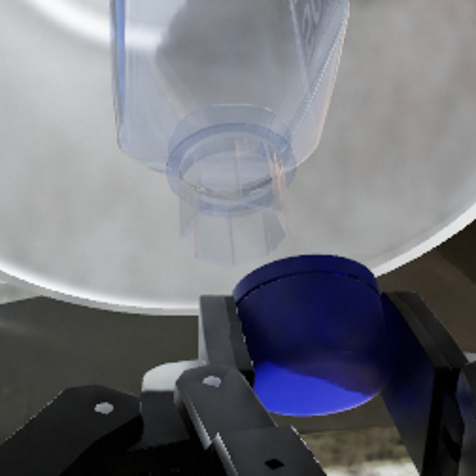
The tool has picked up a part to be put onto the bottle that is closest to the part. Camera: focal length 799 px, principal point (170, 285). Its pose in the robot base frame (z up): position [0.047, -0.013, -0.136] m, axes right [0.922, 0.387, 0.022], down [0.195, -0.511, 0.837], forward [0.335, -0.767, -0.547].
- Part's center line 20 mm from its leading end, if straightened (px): (314, 381)
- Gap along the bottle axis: 19.9 mm
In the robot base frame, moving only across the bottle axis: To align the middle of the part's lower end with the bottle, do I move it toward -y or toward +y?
-y
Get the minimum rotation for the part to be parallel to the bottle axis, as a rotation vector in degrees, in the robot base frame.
[1, 0, 0]
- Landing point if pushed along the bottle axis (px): (293, 223)
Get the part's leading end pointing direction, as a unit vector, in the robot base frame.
[0.00, -0.01, -1.00]
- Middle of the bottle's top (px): (236, 236)
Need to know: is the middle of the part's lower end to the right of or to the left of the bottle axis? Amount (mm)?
Right, 13.3 mm
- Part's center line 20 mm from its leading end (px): (315, 380)
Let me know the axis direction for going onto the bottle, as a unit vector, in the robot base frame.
[0.00, 0.00, -1.00]
